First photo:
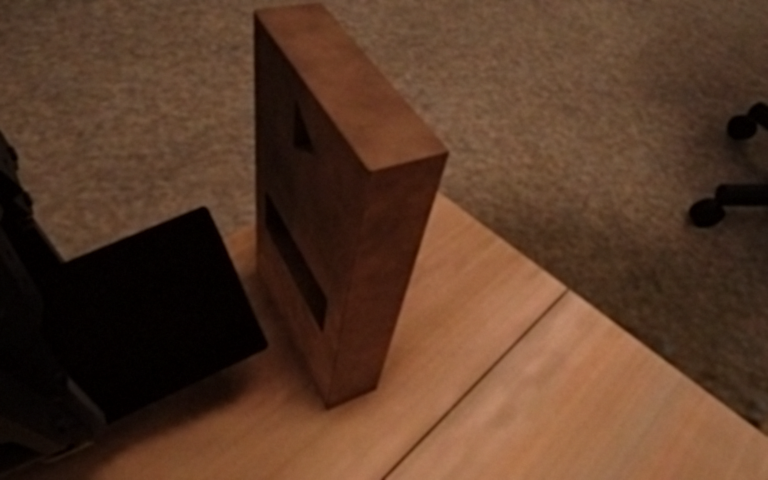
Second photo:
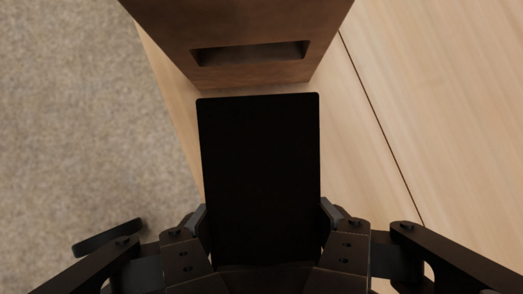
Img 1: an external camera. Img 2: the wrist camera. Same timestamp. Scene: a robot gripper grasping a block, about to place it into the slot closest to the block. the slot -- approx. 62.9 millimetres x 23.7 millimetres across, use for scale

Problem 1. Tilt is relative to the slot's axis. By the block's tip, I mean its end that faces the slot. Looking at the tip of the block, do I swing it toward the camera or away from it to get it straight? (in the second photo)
Away
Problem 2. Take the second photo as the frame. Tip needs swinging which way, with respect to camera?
Away from the camera.
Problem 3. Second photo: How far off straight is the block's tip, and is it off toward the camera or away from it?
14°, toward the camera
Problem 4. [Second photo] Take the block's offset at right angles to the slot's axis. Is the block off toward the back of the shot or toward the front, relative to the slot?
Toward the front
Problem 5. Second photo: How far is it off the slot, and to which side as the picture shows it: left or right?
1.8 mm to the right
